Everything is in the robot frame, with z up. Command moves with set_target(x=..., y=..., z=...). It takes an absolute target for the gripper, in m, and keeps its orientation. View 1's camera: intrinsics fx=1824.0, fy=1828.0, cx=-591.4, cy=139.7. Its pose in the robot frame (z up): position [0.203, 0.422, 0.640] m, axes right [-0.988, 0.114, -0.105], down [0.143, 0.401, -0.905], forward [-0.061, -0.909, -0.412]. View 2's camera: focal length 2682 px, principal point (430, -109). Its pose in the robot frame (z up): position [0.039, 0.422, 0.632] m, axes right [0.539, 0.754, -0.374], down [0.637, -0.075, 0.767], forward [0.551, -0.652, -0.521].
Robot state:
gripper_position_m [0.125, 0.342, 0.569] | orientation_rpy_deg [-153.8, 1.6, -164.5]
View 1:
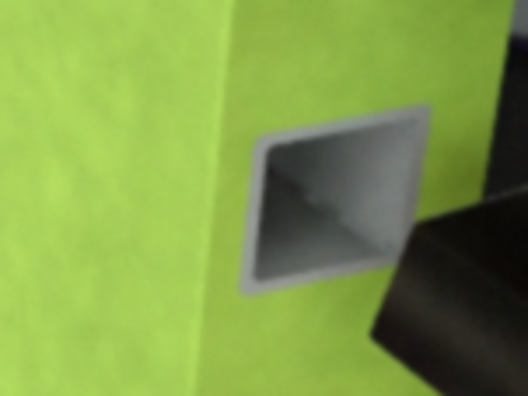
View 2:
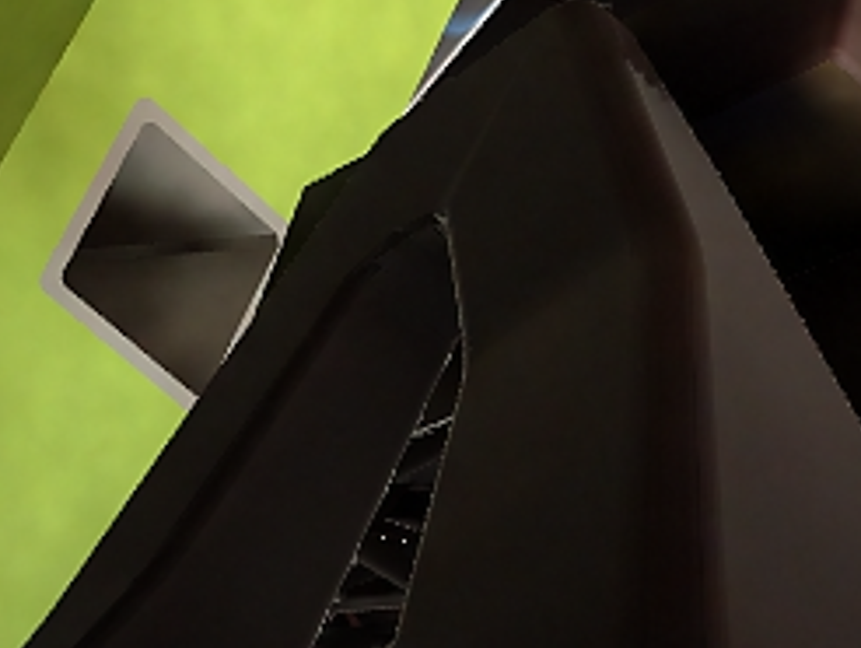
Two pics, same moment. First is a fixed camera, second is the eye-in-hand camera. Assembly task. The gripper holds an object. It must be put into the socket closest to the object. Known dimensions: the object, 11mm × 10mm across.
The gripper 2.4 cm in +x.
set_target(x=0.149, y=0.342, z=0.569)
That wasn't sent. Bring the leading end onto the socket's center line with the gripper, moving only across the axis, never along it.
set_target(x=0.123, y=0.342, z=0.566)
